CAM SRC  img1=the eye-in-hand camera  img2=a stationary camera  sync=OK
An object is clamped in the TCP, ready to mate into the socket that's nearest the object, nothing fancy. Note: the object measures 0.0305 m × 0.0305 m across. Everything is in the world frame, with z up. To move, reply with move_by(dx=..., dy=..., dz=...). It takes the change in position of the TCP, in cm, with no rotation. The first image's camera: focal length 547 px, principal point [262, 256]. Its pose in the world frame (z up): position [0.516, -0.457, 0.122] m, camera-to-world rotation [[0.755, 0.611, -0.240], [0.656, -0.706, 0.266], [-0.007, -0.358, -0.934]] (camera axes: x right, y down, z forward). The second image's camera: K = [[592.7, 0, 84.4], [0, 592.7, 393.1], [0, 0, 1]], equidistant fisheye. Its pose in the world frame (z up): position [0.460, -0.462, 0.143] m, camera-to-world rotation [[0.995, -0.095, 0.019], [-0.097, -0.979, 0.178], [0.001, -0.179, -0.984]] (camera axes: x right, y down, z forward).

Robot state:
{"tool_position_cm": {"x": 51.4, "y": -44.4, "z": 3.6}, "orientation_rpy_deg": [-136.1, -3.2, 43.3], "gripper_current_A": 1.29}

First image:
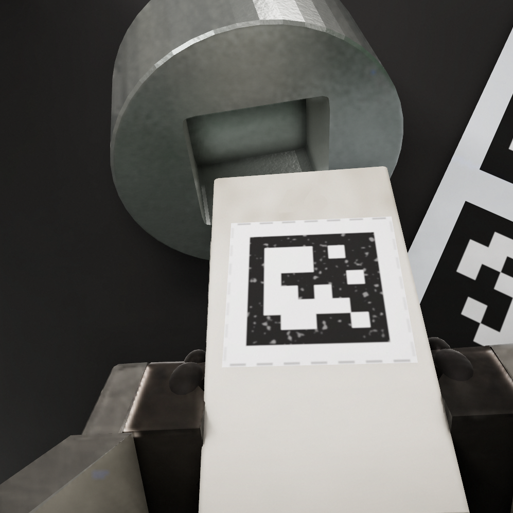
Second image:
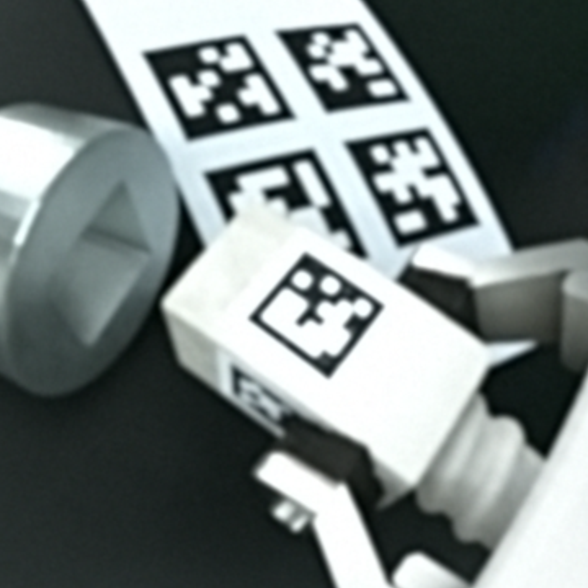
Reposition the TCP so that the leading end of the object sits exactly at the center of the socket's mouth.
move_by(dx=-2.2, dy=1.3, dz=-1.8)
